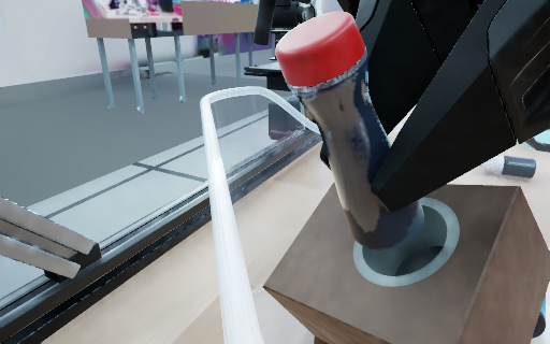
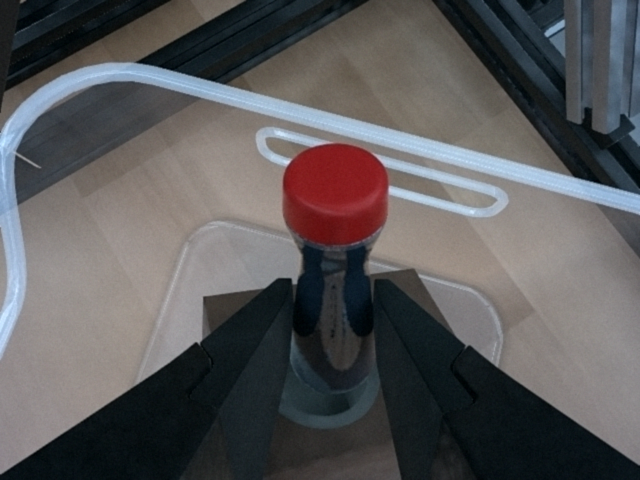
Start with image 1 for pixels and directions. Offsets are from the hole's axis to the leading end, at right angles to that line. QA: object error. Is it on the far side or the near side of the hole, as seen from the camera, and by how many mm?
Far side, 2 mm
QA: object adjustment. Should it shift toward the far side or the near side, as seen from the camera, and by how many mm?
Near side, 2 mm
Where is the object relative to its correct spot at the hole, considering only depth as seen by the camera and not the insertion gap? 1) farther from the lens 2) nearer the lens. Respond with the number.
1
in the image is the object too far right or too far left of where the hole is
too far left
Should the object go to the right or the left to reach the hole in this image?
The right
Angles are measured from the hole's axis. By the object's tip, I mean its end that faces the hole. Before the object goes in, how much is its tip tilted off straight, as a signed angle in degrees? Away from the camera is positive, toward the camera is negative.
+8°
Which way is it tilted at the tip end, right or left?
left
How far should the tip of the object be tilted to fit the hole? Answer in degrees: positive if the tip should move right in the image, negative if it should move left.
+10°
